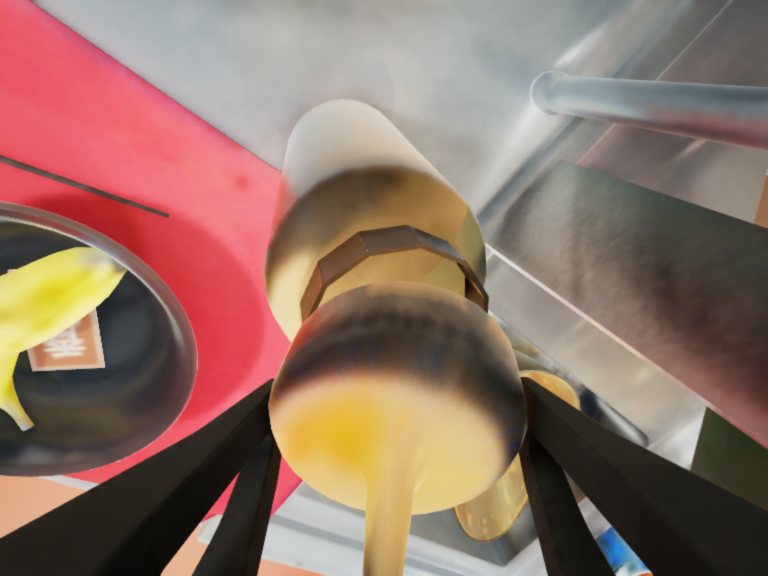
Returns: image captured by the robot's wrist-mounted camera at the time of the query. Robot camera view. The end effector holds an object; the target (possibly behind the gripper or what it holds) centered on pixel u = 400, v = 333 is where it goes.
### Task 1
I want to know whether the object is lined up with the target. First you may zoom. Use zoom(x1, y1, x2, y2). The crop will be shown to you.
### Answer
zoom(150, 116, 610, 576)
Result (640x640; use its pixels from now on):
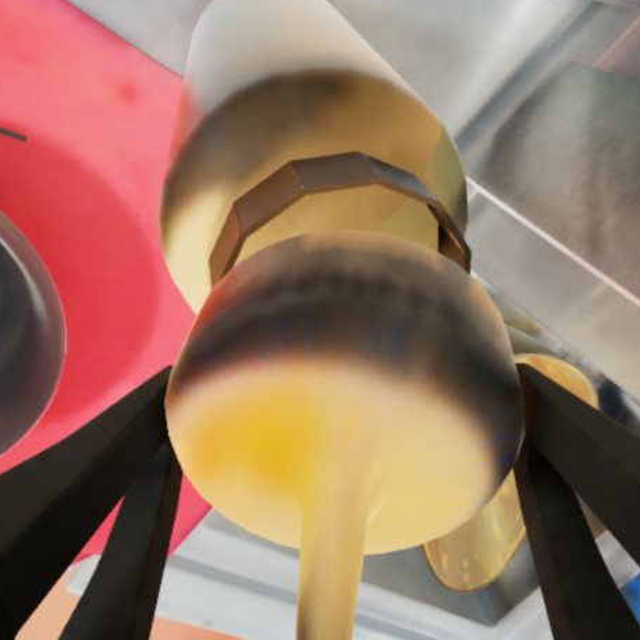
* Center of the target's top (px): (348, 302)
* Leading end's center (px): (349, 370)
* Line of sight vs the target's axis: 37°
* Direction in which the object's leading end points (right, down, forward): [0.04, -0.47, 0.88]
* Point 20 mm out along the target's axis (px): (376, 363)
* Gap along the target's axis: 12.9 mm
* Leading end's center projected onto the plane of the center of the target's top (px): (333, 331)

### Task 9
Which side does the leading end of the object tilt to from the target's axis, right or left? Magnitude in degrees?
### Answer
Right, 14°

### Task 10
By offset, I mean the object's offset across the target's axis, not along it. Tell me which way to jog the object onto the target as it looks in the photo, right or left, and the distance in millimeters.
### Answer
Right, 5.2 millimeters

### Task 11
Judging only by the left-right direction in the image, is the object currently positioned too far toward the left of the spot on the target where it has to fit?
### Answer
Yes

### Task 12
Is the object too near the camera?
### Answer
No

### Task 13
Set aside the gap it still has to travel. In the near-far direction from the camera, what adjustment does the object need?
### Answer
Move it nearer the camera.
